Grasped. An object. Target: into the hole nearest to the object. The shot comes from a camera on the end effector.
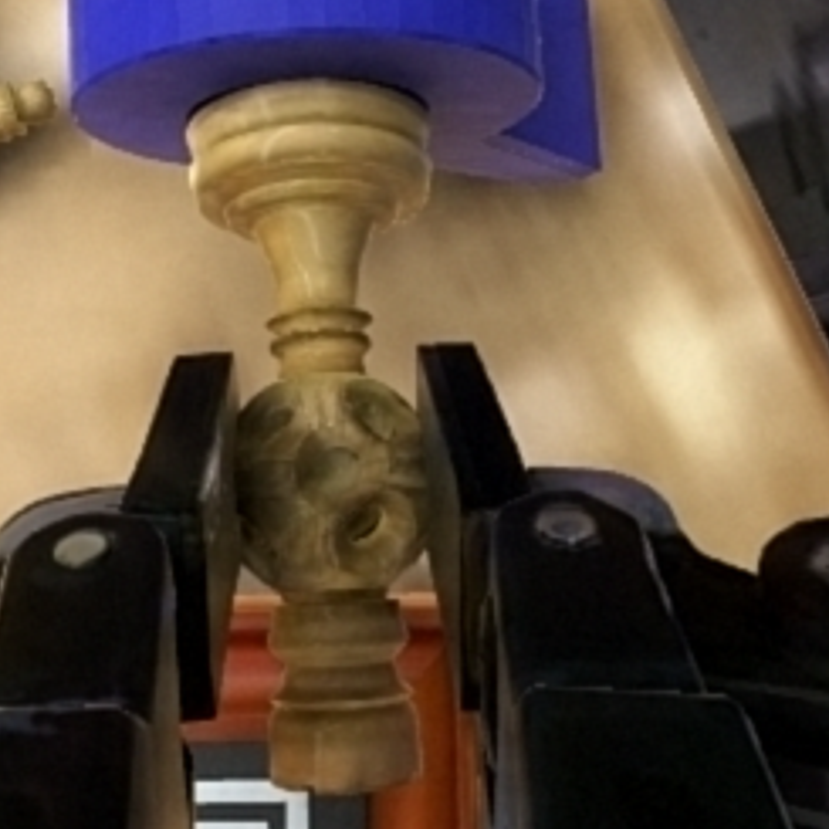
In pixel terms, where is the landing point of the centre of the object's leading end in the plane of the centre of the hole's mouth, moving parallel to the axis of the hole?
(307, 108)
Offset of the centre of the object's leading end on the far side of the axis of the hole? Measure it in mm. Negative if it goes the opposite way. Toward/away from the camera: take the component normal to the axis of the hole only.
-4.2
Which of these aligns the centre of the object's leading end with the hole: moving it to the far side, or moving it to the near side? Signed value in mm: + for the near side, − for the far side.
-4.2
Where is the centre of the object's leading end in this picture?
(309, 136)
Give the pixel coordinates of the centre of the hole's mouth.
(308, 117)
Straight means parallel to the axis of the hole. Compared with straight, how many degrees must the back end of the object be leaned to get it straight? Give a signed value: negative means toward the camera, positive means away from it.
+9.0°
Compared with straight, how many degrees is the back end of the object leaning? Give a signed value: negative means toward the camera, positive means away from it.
-9.0°
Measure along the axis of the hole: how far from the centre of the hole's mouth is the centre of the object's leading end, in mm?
3.7 mm
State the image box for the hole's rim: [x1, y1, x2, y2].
[186, 78, 429, 148]
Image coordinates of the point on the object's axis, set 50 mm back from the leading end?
(329, 537)
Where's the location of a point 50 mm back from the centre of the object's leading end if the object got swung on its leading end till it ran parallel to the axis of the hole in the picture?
(327, 535)
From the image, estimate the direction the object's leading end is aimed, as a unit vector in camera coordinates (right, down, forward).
[-0.05, -0.96, 0.28]
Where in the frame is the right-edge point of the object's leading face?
(430, 130)
